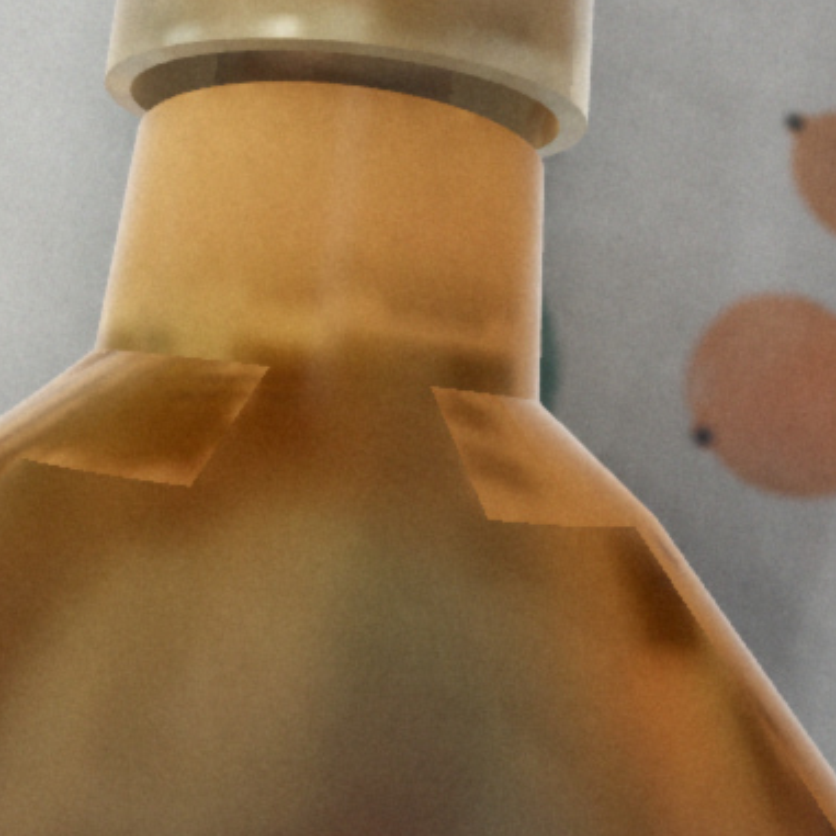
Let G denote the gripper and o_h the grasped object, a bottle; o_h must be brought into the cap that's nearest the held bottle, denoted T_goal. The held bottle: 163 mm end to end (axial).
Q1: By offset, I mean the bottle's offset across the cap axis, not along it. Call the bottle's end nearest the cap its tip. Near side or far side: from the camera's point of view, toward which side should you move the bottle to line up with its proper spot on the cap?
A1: Near side

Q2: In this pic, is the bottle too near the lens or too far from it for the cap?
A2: Too far

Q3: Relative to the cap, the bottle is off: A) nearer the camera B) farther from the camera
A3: B

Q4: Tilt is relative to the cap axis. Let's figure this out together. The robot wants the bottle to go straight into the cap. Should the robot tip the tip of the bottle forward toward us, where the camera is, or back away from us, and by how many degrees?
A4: Forward toward us, 8 degrees.

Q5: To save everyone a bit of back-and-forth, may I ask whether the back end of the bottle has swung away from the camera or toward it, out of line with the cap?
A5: Toward

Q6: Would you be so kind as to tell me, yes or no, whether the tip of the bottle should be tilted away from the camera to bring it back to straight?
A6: No
